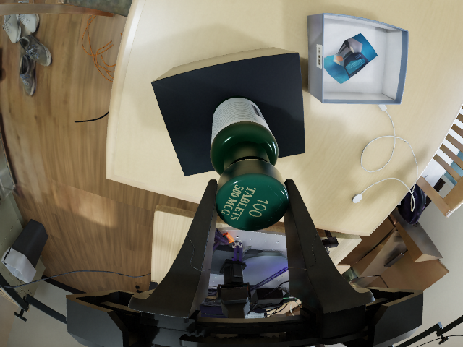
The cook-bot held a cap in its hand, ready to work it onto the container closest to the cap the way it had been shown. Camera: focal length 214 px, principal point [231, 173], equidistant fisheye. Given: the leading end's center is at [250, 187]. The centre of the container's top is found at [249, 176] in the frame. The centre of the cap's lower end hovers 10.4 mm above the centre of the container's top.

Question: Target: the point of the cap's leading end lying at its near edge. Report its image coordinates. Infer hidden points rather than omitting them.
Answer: [245, 158]

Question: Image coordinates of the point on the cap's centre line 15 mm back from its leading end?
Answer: [252, 203]

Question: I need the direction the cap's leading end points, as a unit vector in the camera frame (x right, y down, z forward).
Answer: [0.03, -0.53, 0.85]

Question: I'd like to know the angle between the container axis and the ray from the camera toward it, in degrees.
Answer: 37°

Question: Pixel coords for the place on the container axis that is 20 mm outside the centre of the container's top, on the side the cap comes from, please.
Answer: [253, 198]

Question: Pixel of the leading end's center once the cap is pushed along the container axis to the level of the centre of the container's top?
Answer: [248, 177]

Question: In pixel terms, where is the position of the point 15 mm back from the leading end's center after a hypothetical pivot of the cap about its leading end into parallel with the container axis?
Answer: [254, 205]

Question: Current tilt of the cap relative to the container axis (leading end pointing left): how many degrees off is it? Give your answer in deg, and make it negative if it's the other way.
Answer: -4

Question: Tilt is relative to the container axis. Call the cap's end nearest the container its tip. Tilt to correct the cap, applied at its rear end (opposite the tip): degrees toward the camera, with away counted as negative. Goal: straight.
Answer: -5°

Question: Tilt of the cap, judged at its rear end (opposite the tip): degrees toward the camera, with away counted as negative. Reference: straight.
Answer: 5°
